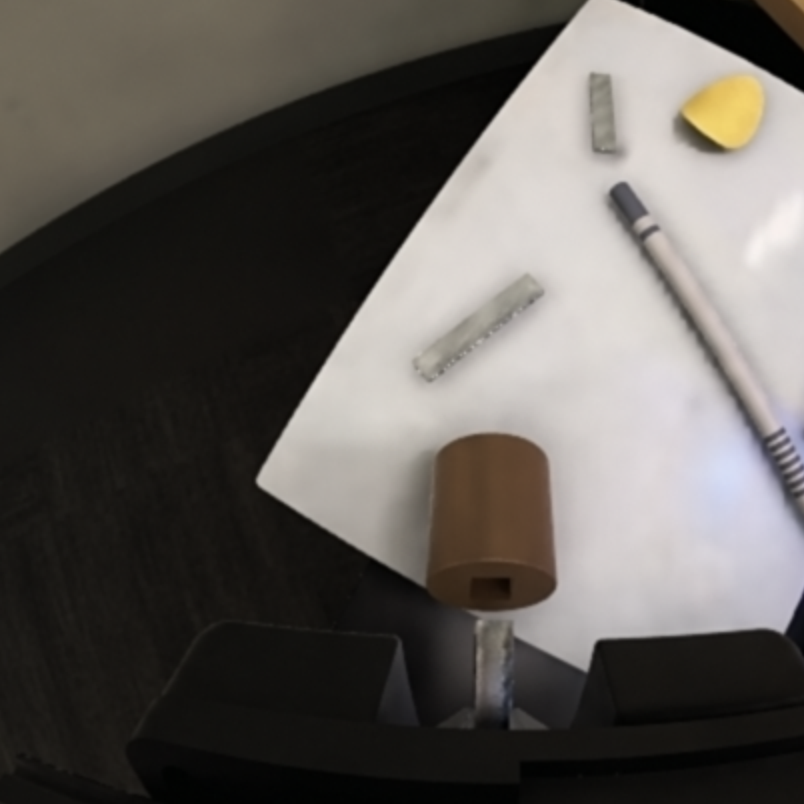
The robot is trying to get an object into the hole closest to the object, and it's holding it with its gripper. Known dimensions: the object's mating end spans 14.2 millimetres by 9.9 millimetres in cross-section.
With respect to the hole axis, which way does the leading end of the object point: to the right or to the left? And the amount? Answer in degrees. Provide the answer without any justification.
right, 1°

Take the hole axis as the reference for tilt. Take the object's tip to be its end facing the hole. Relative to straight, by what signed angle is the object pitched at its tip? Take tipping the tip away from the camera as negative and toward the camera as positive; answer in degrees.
+16°

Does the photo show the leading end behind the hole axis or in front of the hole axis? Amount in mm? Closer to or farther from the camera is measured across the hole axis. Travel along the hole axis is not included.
behind, 2 mm

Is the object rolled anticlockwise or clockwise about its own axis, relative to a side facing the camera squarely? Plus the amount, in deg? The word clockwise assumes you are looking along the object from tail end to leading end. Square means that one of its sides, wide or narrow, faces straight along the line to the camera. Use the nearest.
clockwise, 3°
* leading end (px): [493, 620]
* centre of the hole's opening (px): [491, 588]
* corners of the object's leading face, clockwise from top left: [476, 618], [513, 619], [509, 622], [475, 621]
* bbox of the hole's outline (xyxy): [469, 576, 515, 599]
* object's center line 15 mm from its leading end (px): [492, 673]
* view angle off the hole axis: 67°
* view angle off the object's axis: 86°
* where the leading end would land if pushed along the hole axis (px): [493, 591]
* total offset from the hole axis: 2 mm
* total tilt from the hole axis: 16°
